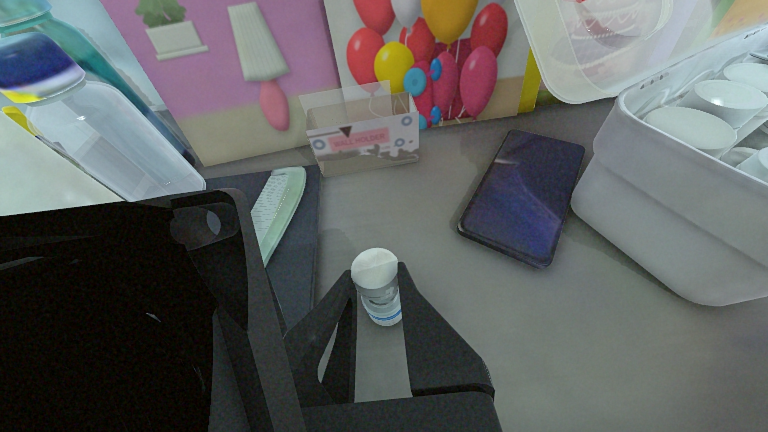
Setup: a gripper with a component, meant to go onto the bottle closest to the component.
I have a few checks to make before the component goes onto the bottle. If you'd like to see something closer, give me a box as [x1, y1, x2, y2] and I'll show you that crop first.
[340, 220, 440, 320]
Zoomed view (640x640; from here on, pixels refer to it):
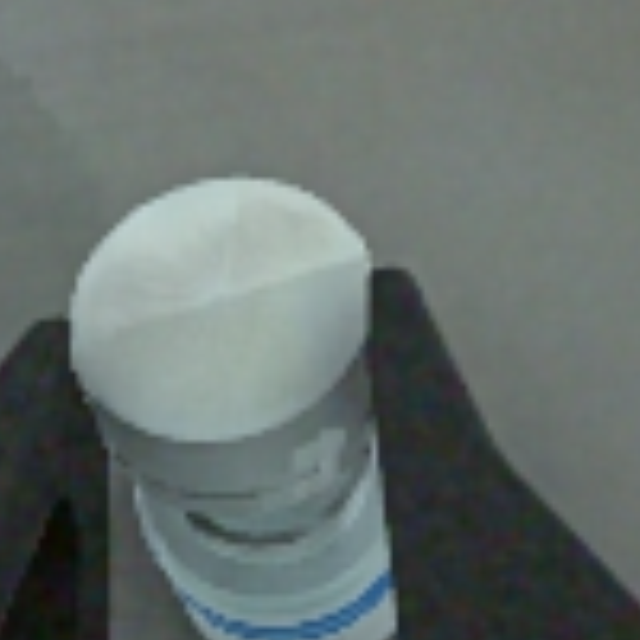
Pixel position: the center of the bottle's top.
(263, 439)
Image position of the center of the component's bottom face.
(242, 373)
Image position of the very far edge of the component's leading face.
(203, 257)
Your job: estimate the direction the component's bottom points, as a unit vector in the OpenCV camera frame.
[0.15, 0.70, 0.70]
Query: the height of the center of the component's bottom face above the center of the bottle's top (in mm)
16.5
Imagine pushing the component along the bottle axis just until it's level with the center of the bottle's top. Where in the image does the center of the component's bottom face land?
(263, 436)
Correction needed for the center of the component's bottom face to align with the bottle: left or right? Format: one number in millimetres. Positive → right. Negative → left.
-0.1
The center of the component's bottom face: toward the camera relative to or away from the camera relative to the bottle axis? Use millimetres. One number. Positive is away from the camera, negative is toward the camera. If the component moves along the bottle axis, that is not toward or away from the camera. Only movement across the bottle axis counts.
0.2
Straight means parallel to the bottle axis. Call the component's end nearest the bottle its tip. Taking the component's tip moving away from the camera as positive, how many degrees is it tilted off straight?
-10°
